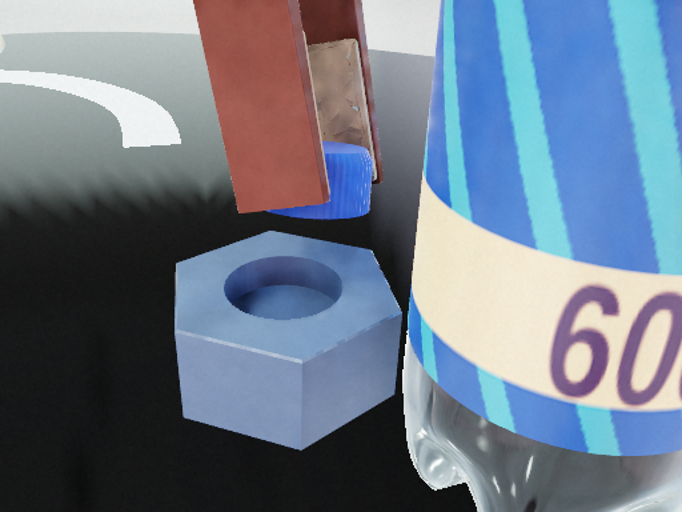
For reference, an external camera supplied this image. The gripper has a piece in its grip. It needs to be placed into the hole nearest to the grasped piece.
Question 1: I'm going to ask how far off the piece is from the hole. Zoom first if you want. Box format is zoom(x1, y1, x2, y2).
zoom(150, 60, 440, 350)
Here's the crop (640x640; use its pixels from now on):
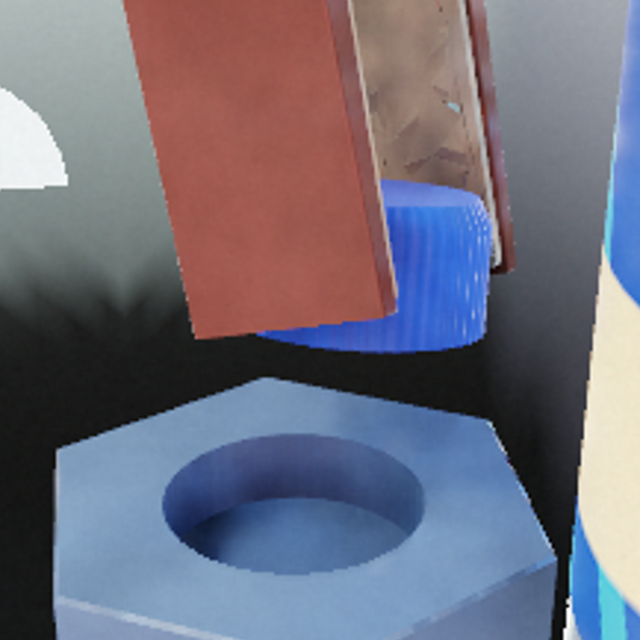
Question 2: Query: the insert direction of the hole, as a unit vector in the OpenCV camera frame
[-0.04, 0.87, 0.49]
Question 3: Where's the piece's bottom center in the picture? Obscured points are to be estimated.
(359, 323)
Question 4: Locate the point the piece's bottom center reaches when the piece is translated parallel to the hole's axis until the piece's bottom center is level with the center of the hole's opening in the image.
(356, 442)
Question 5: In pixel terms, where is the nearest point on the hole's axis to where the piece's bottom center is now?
(294, 373)
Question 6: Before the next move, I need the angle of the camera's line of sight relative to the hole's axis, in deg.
58
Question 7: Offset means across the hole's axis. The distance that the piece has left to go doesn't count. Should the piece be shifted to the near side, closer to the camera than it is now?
Yes
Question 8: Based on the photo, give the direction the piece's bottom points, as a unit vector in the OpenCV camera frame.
[-0.07, 0.96, 0.27]
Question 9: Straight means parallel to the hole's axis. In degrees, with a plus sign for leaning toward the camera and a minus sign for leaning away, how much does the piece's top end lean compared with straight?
-14°
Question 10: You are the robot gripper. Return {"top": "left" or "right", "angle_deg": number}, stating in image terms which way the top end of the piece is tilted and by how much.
{"top": "right", "angle_deg": 2}
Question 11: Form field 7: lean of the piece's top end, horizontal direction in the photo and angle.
Right, 2°
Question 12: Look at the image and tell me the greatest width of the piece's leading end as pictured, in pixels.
250
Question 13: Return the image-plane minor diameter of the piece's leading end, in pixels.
52
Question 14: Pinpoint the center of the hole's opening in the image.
(295, 498)
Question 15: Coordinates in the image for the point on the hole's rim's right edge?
(426, 499)
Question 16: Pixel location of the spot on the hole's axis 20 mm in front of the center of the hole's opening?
(294, 347)
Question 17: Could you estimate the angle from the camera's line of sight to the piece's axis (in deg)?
78
